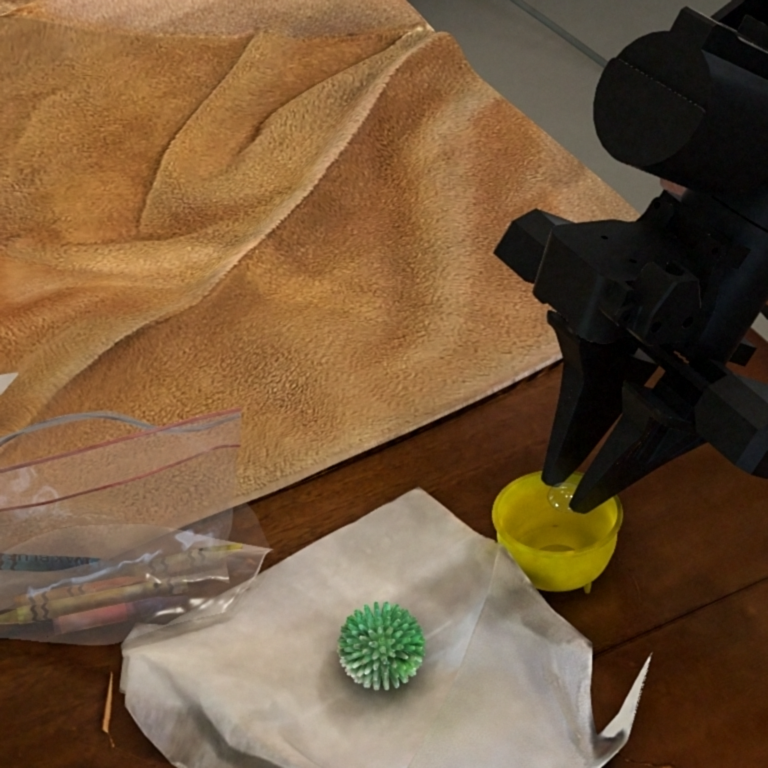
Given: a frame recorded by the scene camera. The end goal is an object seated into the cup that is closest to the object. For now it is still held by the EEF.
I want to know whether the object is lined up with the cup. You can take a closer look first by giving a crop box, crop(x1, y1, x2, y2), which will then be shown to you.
crop(470, 390, 700, 620)
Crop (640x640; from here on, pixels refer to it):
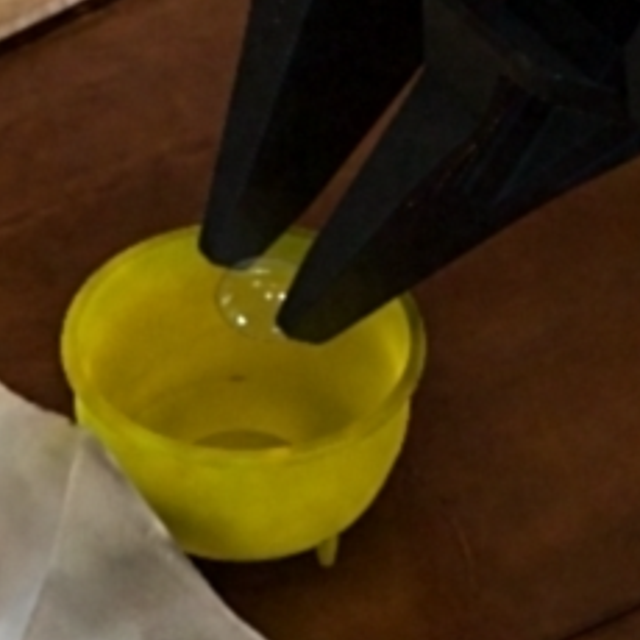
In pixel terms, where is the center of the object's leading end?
(268, 314)
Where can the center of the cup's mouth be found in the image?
(242, 336)
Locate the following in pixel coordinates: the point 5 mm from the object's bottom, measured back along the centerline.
(271, 290)
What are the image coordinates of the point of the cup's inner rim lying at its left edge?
(77, 337)
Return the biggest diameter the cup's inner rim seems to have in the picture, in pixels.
331 px
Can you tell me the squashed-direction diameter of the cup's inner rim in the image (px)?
219 px
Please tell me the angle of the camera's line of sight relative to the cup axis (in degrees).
47.5°
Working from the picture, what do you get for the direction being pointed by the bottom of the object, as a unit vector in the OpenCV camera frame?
[-0.08, 0.84, 0.54]
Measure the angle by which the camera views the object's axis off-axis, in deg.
54.7°
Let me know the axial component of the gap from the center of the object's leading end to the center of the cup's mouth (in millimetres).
3.7 mm
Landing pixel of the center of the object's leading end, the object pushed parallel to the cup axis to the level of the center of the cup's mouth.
(268, 331)
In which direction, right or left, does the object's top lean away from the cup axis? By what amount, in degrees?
right, 7.2°
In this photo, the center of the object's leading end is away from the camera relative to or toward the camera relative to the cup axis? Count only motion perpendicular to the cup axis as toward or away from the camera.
away
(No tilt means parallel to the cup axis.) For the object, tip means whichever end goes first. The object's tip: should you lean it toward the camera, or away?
away
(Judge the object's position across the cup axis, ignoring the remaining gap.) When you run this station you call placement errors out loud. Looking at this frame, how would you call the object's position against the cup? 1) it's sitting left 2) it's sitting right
2
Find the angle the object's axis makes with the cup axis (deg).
9.8°
